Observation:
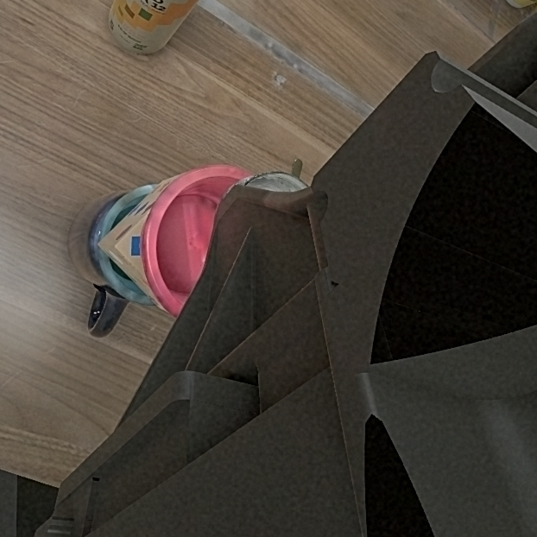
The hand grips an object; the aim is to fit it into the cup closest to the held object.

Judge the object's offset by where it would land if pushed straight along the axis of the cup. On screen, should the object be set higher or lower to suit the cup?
lower
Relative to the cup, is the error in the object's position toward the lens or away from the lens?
Toward the lens
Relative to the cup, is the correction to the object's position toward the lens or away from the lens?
Away from the lens
